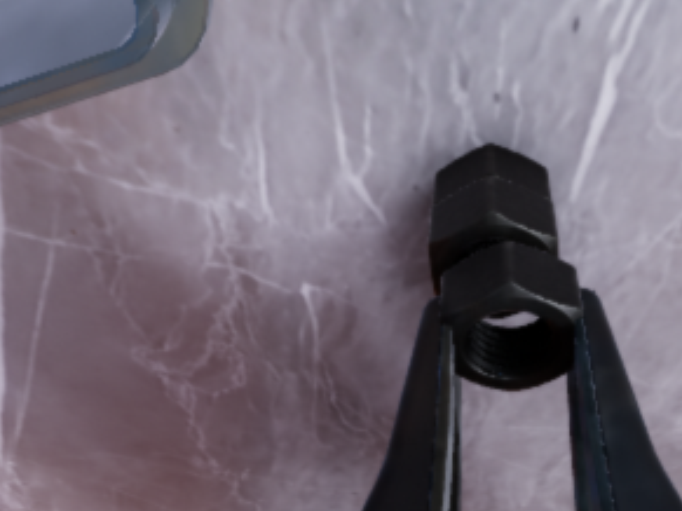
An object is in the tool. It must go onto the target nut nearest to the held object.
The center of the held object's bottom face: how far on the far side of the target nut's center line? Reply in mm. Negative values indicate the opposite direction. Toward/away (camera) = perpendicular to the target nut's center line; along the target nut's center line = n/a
+2
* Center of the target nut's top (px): (494, 273)
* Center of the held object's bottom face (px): (509, 294)
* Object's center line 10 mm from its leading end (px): (511, 334)
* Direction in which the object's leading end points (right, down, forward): [0.00, -0.68, 0.74]
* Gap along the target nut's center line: 4 mm
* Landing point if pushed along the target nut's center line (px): (509, 281)
